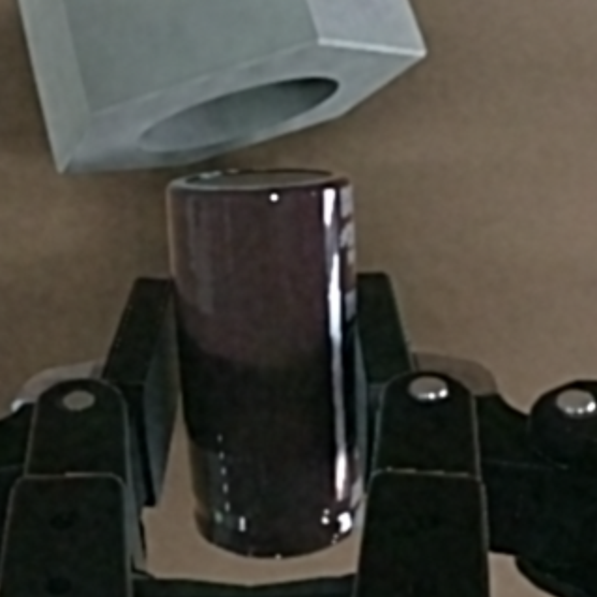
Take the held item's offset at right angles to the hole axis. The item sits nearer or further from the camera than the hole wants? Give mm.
Further, 12 mm.

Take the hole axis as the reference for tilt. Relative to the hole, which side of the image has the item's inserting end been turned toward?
Right

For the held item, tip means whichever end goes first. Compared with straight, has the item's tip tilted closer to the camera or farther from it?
Closer to the camera.
